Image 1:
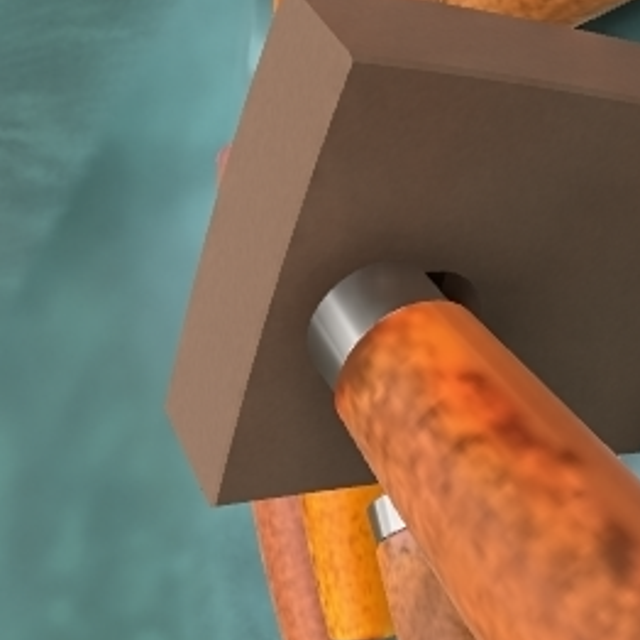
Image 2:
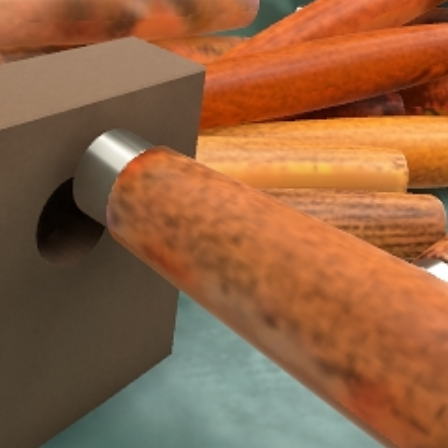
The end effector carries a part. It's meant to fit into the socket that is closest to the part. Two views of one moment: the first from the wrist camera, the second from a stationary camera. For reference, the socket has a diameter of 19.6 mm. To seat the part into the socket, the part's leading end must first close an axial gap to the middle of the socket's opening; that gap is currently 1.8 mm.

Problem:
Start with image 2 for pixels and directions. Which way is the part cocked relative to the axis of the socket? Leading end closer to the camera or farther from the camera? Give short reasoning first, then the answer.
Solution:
If it were straight, the part would be seen about 51° from end-on
It's seen about 53° from end-on
Its back end leans 53 - 51 = 2° farther from the camera, so its leading end points closer to the camera
Answer: Closer

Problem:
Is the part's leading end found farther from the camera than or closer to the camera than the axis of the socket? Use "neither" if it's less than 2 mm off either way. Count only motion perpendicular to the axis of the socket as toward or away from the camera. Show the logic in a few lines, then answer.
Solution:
Image 2: leading end at (101, 168), socket at (75, 221)
Image 1: leading end at (364, 311), socket at (415, 332)
Let g be the gap along the axis, d the offset away from image 2's camera, and s the offset downward in image 2
s ≈ -11.3 mm
In image 2 it looks -0.5 mm out along the axis: 0.78 g + 0.63 d + 0.03 s = -0.5
In image 1 it looks -3.7 mm across the axis (right is positive): 0.99 d + 0.11 s = -3.7
Solving: g = 1.8 mm, d = -2.5 mm
Answer: Closer

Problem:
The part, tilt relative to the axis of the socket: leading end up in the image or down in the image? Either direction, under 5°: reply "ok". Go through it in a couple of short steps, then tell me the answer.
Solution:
Leading end at (101, 168)
50 mm back along its center line: (314, 301)
If it were straight, that would be at (319, 284)
The difference has a component of 16.7 px down in the image
At about 6.11 px/mm, that's 16.7 / 6.11 = 2.7 mm
Its back end leans asin(2.7 / 50) = 3° that way, so its leading end points up in the image
Answer: ok

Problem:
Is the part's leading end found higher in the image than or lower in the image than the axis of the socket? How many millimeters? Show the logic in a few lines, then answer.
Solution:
Leading end at (101, 168), socket at (75, 221)
Gap along the axis ≈ 1.8 mm
Pushed straight in, it lands at (94, 165)
Its miss has a component of 58.4 px up in the image
Scale that way ≈ 5.17 px/mm
Offset = 58.4 / 5.17 = 11.3 mm
Answer: 11.3 mm higher
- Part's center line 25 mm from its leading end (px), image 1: (466, 443)
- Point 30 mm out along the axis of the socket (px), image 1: (525, 487)
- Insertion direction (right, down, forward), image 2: [-0.78, -0.48, 0.39]
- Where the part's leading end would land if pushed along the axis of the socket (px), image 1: (358, 303)
